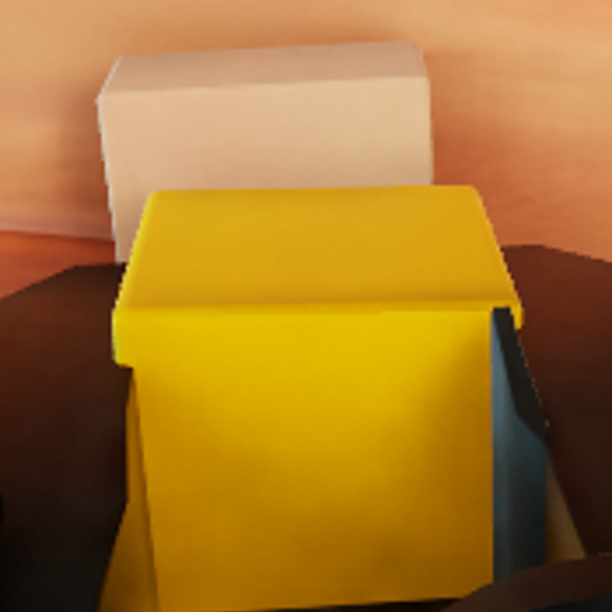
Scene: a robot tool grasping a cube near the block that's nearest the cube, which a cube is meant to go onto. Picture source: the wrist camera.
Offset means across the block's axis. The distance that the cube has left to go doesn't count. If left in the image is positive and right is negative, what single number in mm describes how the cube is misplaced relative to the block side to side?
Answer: -4.0 mm
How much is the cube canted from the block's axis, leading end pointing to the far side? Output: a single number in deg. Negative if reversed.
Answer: 1
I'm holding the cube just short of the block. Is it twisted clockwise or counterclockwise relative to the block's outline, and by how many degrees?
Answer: Clockwise, 3 degrees.
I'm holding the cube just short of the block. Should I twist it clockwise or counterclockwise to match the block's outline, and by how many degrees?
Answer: Counterclockwise, 3 degrees.
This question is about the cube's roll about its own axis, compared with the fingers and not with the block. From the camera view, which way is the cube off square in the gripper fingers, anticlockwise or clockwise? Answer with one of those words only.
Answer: clockwise
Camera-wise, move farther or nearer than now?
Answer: Nearer
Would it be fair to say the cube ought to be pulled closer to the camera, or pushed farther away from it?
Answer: pulled
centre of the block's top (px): [275, 241]
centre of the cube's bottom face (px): [316, 334]
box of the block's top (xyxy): [93, 75, 442, 395]
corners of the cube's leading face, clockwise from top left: [147, 186], [477, 181], [470, 470], [165, 479]
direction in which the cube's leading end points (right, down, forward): [-0.07, -0.36, 0.93]
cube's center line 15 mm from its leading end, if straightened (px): [315, 413]
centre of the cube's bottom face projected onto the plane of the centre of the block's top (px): [316, 325]
